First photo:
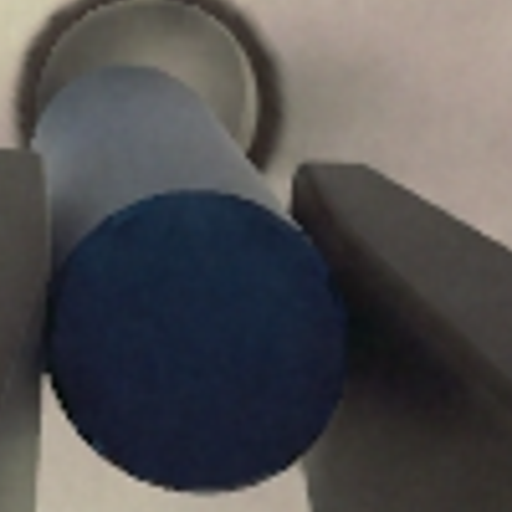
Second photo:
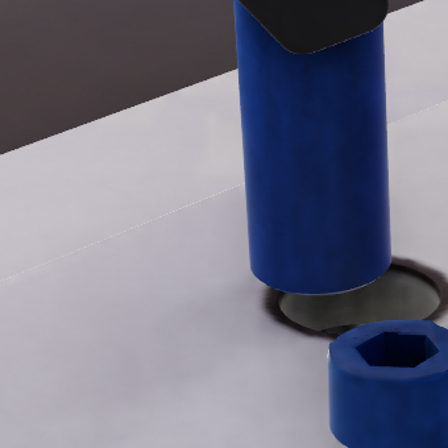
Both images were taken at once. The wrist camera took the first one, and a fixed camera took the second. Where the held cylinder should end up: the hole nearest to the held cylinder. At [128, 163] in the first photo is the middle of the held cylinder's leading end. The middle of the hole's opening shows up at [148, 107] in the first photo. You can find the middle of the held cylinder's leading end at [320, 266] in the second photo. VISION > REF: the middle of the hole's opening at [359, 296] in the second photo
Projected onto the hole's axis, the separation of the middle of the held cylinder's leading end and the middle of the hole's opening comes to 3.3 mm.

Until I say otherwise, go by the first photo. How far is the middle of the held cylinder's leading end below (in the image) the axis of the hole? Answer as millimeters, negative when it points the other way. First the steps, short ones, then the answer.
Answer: Leading end at [128, 163], hole at [148, 107]
Gap along the axis ≈ 3.3 mm
Pushed straight in, it lands at [125, 156]
Its miss has a component of 48.4 px down in the image
Scale that way ≈ 12.31 px/mm
Offset = 48.4 / 12.31 = 3.9 mm
Final answer: +3.9
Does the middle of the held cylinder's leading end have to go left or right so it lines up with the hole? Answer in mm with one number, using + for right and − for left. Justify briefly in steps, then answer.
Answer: Leading end at [128, 163], hole at [148, 107]
Gap along the axis ≈ 3.3 mm
Pushed straight in, it lands at [125, 156]
Its miss has a component of 22.6 px left
Scale that way ≈ 12.4 px/mm
Offset = 22.6 / 12.4 = 1.8 mm
Final answer: +1.8
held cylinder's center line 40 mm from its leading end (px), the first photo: [181, 297]
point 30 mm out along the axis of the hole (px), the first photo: [190, 179]
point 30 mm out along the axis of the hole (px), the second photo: [351, 43]
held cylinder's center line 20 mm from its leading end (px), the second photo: [313, 99]
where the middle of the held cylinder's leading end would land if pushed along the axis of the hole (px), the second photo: [322, 293]
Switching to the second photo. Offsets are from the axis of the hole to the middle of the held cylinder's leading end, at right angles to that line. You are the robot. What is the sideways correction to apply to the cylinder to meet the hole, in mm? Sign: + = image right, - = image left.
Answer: +4.2 mm
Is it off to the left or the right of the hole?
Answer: left
